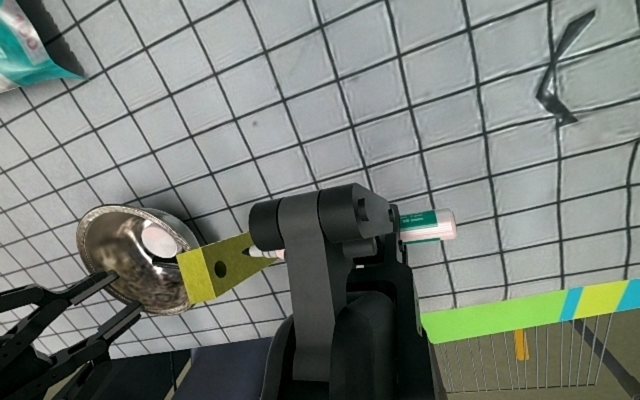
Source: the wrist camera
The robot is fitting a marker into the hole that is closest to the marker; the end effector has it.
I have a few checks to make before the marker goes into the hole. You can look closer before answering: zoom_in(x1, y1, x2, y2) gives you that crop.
zoom_in(170, 210, 270, 310)
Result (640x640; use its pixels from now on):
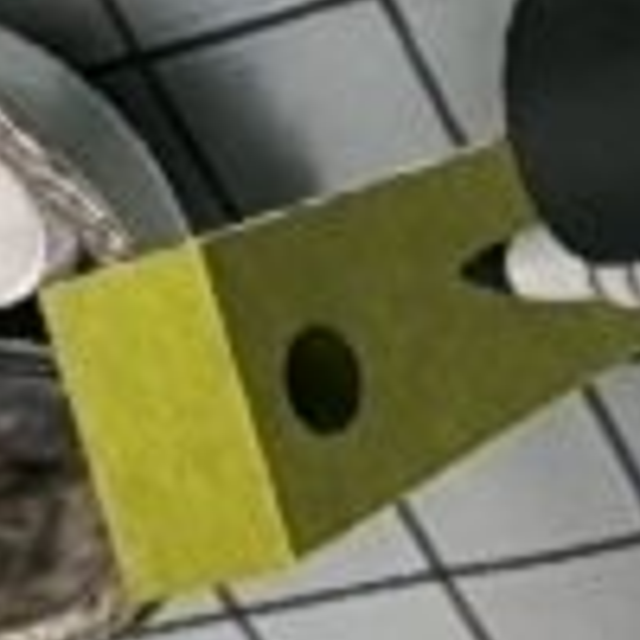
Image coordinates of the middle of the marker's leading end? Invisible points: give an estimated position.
[462, 273]
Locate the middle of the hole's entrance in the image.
[324, 378]
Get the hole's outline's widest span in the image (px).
113
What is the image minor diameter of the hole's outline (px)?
76
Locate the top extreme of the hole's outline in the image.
[311, 324]
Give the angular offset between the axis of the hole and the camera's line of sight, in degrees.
50
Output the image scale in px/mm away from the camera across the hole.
6.1
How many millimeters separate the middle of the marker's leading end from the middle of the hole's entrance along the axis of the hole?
24 mm
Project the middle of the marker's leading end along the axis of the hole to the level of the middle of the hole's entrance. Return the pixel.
[279, 325]
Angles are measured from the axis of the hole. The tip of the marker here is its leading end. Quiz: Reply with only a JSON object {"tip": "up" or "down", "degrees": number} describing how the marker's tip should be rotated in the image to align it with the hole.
{"tip": "down", "degrees": 7}
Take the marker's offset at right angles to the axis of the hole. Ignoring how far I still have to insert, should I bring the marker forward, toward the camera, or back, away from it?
I should bring it back.
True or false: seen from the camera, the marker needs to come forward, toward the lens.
False
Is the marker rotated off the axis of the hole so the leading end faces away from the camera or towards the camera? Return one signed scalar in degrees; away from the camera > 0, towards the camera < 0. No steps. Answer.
1
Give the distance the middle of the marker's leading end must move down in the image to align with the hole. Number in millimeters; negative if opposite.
7
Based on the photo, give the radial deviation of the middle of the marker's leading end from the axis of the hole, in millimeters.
9
